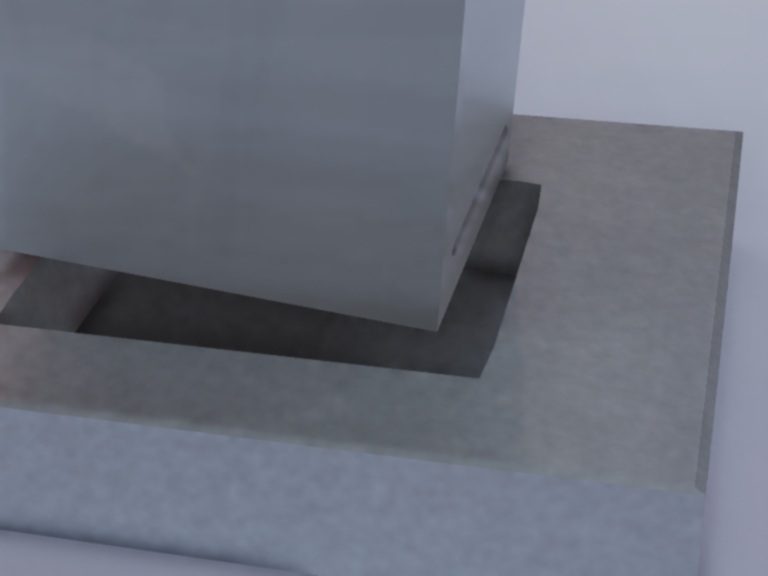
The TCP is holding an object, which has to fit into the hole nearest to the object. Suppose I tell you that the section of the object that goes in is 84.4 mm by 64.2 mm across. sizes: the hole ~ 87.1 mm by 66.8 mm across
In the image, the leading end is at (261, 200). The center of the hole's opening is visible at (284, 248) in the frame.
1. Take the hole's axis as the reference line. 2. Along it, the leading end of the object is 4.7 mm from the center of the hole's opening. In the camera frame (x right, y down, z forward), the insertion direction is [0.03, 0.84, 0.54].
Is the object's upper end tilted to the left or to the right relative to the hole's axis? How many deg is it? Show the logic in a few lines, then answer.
Leading end at (261, 200)
30 mm back along its center line: (262, 55)
If it were straight, that would be at (248, 53)
The difference has a component of 13.8 px to the right
At about 5.62 px/mm, that's 13.8 / 5.62 = 2.5 mm
Its upper end leans asin(2.5 / 30) = 5° that way, so its leading end points to the left
Answer: 5° right

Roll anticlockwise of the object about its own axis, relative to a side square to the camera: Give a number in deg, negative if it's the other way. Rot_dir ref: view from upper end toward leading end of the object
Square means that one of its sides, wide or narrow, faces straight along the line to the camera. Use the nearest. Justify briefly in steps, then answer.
Across its leading end, its midline runs from (57, 164) to (475, 238)
Square to the camera, that would run from (38, 197) to (478, 203)
So it's rolled about 18° clockwise
Answer: -18

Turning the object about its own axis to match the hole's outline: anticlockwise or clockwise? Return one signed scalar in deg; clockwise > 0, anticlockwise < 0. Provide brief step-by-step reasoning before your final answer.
Across its leading end, its midline runs from (57, 164) to (475, 238)
Matched to the hole, that would run from (55, 166) to (476, 236)
So it's rolled about 1° clockwise
Answer: -1

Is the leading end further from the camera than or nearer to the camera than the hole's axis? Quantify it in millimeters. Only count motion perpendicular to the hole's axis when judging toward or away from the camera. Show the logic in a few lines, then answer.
Leading end at (261, 200), hole at (284, 248)
Gap along the axis ≈ 4.7 mm
Pushed straight in, it lands at (262, 222)
Its miss has a component of 28.2 px further from the camera
Scale that way ≈ 2.68 px/mm
Offset = 28.2 / 2.68 = 10.5 mm
Answer: 10.5 mm further

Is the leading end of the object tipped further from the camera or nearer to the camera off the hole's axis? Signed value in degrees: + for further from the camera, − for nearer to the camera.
1
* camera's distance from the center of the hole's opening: 29.0 cm
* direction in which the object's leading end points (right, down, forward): [-0.05, 0.84, 0.55]
